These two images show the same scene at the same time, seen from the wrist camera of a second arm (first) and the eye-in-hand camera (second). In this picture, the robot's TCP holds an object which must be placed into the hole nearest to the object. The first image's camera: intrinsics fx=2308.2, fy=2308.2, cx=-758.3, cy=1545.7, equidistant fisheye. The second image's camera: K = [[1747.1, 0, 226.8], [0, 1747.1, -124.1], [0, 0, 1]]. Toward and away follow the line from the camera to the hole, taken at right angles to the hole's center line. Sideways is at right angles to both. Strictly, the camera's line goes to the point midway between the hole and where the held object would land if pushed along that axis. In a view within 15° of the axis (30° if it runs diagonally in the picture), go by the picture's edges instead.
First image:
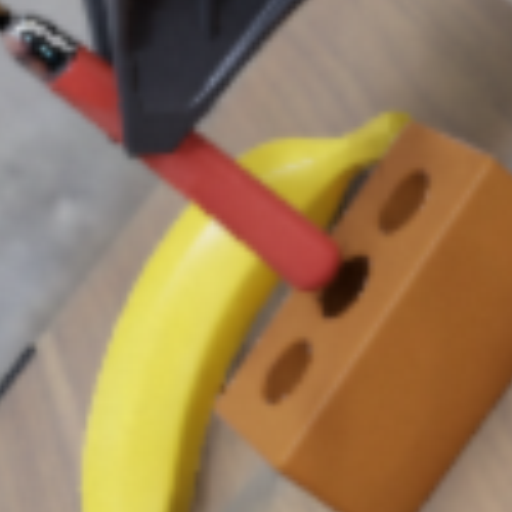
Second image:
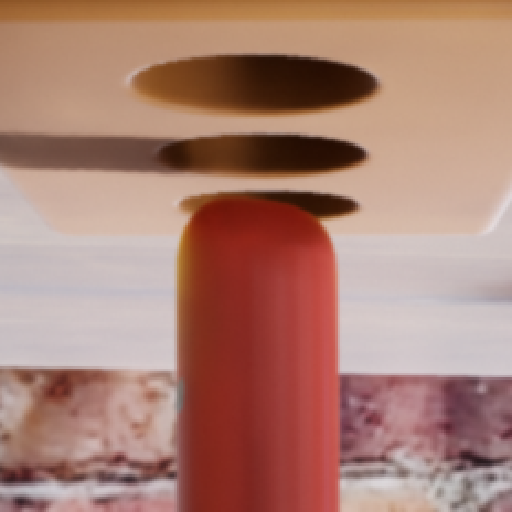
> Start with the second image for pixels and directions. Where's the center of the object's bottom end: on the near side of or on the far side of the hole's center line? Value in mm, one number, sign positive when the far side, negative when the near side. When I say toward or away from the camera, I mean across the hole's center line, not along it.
0.4
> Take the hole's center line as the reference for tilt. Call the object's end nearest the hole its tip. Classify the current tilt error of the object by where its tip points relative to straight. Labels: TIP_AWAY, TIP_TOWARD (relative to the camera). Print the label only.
TIP_AWAY
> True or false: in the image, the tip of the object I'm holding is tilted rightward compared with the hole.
True
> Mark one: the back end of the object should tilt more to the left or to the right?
right
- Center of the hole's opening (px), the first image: (344, 286)
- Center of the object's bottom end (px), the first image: (330, 277)
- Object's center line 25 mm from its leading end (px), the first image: (256, 214)
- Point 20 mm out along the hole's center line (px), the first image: (284, 243)
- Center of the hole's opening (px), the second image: (261, 155)
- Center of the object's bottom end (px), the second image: (256, 203)
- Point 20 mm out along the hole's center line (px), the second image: (261, 371)
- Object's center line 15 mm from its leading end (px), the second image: (244, 363)
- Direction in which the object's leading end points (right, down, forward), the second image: [0.08, -0.89, 0.44]
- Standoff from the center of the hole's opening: 4.5 mm
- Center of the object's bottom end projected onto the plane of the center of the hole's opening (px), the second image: (256, 156)
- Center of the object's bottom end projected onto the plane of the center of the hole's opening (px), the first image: (343, 287)
